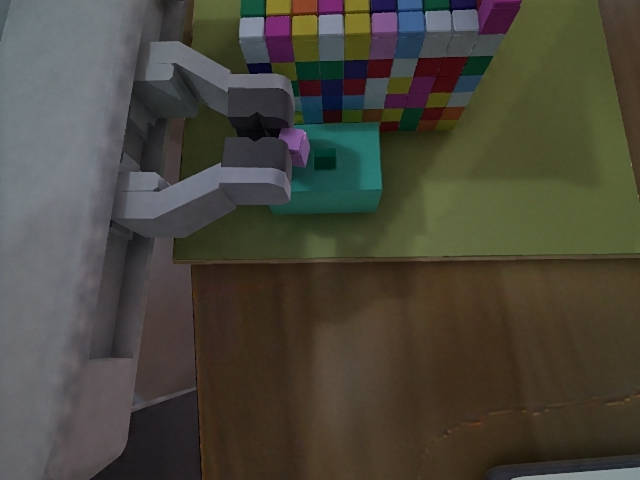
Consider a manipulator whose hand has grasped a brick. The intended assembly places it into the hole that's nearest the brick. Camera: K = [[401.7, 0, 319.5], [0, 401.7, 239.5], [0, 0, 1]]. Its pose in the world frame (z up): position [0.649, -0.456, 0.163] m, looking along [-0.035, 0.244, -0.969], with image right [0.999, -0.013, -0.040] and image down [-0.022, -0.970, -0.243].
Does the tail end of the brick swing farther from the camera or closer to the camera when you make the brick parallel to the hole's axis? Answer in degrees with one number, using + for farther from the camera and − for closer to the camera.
-1
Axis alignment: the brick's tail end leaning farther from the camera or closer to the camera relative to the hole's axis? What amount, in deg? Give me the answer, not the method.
farther, 1 degree
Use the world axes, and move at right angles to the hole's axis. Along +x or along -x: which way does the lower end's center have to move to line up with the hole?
+x
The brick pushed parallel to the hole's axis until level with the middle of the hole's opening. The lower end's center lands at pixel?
[300, 171]
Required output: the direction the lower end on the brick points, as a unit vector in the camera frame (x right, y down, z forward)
[0.12, 0.25, 0.96]
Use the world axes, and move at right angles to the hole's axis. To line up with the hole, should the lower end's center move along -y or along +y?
+y
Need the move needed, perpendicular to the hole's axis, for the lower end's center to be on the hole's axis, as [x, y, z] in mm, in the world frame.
[8.9, 4.6, 0.0]
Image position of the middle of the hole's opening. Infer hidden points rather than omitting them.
[324, 158]
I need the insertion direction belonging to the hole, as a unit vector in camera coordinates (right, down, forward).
[0.04, 0.24, 0.97]
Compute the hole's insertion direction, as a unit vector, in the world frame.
[0.00, 0.00, -1.00]
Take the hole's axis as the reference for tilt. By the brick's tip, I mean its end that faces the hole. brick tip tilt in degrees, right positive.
4
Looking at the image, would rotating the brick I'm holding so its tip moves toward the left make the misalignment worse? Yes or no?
No
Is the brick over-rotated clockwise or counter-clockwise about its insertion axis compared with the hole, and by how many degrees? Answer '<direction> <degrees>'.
clockwise 12
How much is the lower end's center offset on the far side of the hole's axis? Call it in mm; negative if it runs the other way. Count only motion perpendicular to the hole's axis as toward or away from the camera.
-3.6
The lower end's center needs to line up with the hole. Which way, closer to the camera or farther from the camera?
farther
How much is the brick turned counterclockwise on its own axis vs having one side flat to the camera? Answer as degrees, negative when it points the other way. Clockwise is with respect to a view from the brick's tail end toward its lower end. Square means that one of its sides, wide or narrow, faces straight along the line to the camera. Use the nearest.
-31
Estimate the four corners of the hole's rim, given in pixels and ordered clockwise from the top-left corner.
[312, 148], [335, 148], [336, 169], [313, 170]
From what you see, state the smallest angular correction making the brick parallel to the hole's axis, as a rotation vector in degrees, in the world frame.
[0, 4, 0]
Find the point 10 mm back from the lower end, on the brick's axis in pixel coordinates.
[290, 141]
